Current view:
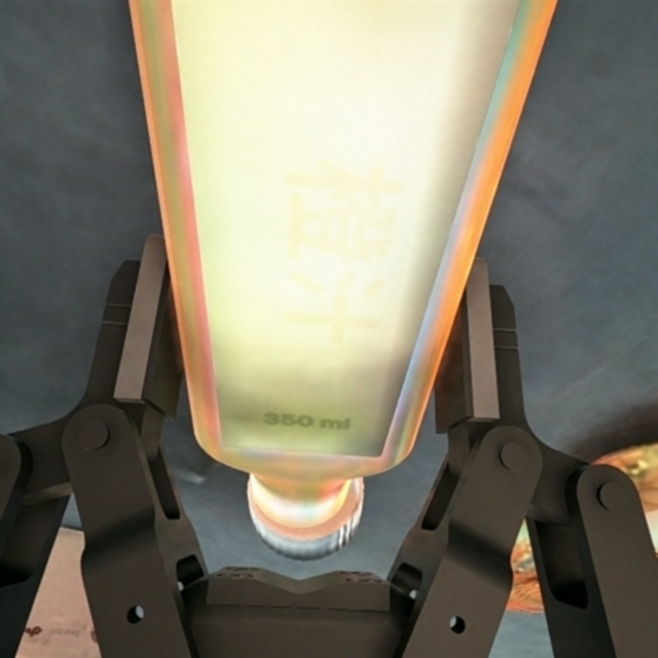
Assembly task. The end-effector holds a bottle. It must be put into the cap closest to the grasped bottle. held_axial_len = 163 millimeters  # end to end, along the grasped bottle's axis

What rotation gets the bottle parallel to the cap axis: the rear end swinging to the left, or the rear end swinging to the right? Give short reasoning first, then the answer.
Leading end at [300, 482]
50 mm back along its center line: [308, 384]
If it were straight, that would be at [297, 383]
The difference has a component of 10.9 px to the right
At about 3.57 px/mm, that's 10.9 / 3.57 = 3.1 mm
Its rear end leans asin(3.1 / 50) = 4° that way, so its leading end points to the left
Answer: Left
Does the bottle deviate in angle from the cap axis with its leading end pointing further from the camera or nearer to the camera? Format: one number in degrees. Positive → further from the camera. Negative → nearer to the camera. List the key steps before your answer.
If it were straight, the bottle would be seen about 32° from end-on
It's seen about 32° from end-on
Its rear end leans 32 - 32 = 0°
Answer: 0
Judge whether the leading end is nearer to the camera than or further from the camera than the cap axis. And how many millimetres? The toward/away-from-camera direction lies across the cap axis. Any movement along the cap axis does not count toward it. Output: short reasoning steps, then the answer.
Leading end at [300, 482], cap at [305, 483]
Gap along the axis ≈ 1.2 mm
Pushed straight in, it lands at [300, 484]
Its miss has a component of 0.2 px nearer to the camera
Scale that way ≈ 2.55 px/mm
Offset = 0.2 / 2.55 = 0.1 mm
Answer: Nearer, 0.1 mm
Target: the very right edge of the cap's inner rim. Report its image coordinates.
[359, 481]
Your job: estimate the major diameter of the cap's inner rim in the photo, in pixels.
107 px
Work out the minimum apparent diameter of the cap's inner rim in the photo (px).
94 px
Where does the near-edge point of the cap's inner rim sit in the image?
[307, 535]
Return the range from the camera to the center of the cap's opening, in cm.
18.1 cm
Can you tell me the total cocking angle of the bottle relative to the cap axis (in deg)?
4°
